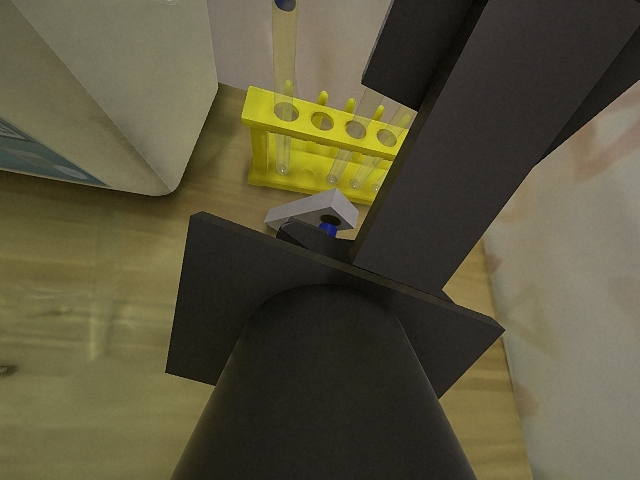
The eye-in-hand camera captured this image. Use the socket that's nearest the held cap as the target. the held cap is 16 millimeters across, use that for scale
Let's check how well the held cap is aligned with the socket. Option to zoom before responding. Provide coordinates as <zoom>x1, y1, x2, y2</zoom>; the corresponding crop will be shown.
<zoom>280, 170, 380, 270</zoom>
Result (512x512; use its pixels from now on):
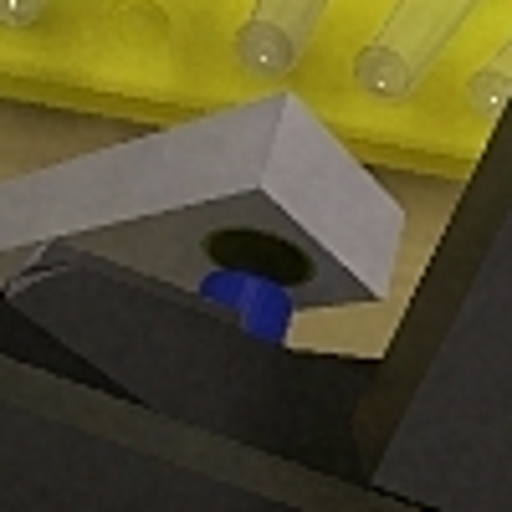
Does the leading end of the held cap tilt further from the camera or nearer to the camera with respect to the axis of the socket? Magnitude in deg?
Nearer, 5°
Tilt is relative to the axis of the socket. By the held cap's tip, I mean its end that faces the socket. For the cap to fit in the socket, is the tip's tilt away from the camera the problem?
No
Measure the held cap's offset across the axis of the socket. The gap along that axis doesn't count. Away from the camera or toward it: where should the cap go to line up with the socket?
Toward it
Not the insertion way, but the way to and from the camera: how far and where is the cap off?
4.3 mm too far from the camera
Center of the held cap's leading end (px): (247, 291)
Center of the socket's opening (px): (258, 258)
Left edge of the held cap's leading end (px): (200, 277)
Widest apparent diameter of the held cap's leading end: 98 px
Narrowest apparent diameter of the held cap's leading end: 35 px
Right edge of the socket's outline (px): (309, 273)
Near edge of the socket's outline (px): (265, 233)
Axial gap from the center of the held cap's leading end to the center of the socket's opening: 4.0 mm
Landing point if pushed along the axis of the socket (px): (254, 270)
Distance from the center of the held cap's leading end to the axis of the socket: 4.3 mm
